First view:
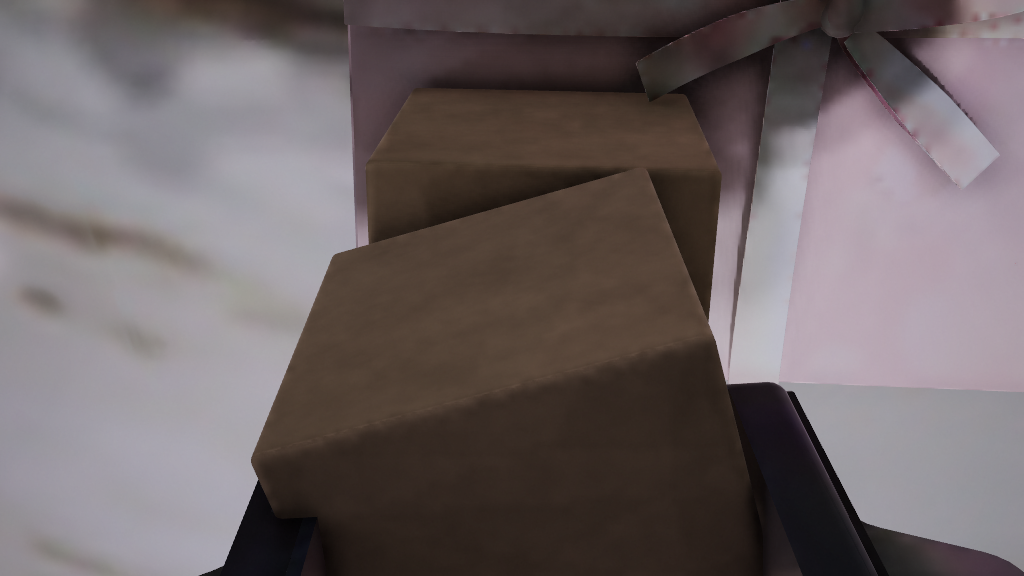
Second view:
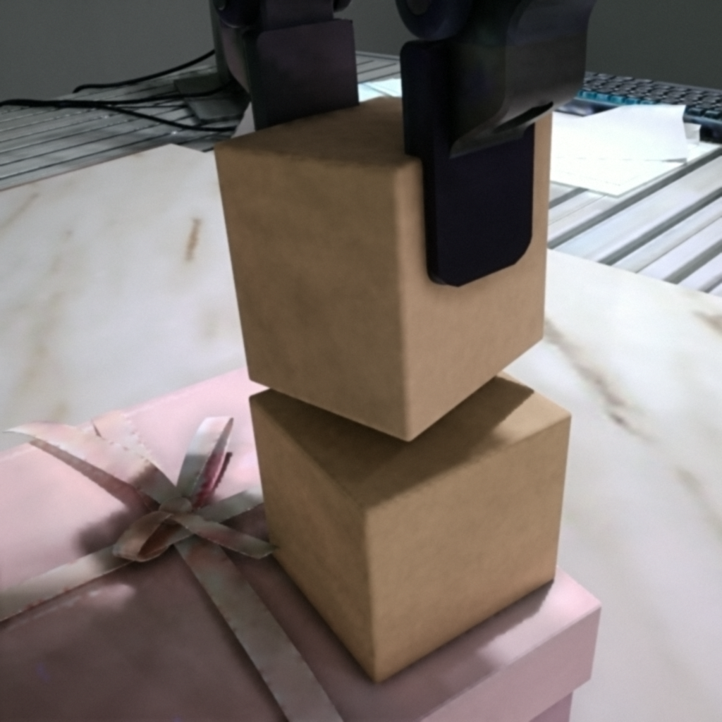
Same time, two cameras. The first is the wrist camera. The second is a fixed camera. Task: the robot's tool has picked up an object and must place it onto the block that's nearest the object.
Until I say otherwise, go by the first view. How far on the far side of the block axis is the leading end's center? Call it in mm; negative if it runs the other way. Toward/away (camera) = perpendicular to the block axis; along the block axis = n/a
-1
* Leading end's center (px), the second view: (399, 360)
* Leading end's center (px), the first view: (538, 372)
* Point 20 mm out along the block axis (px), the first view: (533, 410)
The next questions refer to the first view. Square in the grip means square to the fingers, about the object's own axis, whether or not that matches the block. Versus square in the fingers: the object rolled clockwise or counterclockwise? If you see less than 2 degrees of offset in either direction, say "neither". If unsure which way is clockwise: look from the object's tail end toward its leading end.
Counterclockwise
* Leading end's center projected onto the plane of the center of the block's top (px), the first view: (540, 337)
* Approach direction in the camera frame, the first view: [0.05, -0.38, 0.92]
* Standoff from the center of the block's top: 11 mm
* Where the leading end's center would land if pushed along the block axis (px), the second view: (400, 403)
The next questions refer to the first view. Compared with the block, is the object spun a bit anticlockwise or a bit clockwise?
anticlockwise
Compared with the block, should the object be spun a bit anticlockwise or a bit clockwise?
clockwise
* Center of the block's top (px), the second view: (404, 403)
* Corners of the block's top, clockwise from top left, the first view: (362, 160), (725, 169), (694, 504), (376, 491)
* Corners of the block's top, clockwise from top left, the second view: (245, 394), (432, 325), (575, 412), (364, 513)
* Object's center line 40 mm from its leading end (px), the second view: (389, 170)
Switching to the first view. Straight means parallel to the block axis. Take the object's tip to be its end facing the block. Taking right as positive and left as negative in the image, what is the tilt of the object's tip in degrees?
-3°
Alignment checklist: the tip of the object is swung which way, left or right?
left
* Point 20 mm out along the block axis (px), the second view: (402, 321)
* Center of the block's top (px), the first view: (538, 342)
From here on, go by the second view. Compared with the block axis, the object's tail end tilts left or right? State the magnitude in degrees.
Left, 1 degree
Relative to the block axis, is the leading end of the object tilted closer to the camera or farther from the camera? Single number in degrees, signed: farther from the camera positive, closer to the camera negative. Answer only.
-3
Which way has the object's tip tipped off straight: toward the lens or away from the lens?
Toward the lens, by 3°.
